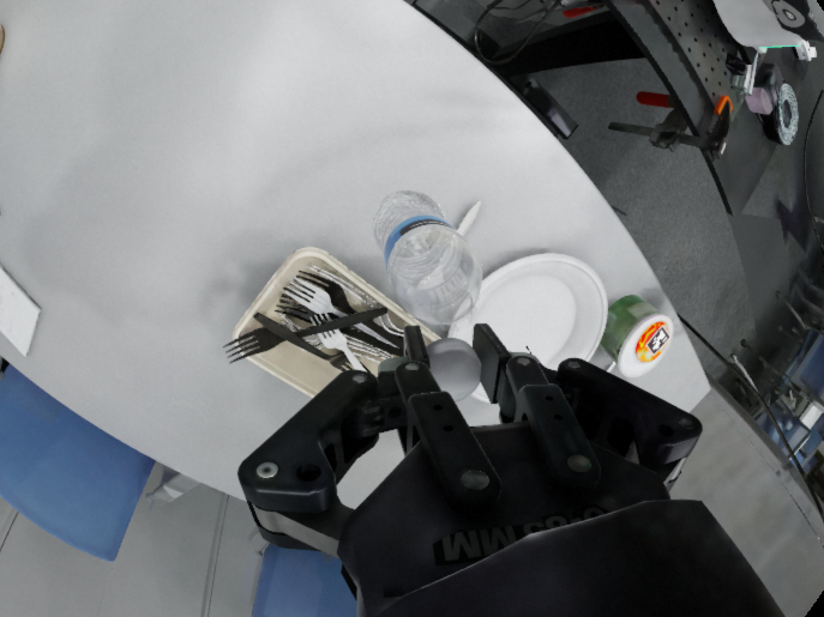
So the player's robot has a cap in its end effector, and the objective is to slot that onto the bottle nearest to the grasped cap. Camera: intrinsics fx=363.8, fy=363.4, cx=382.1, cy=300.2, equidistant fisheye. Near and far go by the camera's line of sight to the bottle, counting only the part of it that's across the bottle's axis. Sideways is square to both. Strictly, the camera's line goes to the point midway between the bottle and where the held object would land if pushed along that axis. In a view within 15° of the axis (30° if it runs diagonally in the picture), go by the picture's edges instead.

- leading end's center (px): (446, 364)
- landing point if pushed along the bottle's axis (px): (431, 325)
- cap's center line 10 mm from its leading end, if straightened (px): (451, 377)
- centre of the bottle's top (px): (456, 314)
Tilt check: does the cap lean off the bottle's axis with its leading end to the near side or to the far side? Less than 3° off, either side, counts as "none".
far side
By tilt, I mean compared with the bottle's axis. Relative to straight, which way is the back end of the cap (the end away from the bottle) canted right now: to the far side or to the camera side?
Camera side
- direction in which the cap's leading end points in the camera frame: [-0.05, -0.36, 0.93]
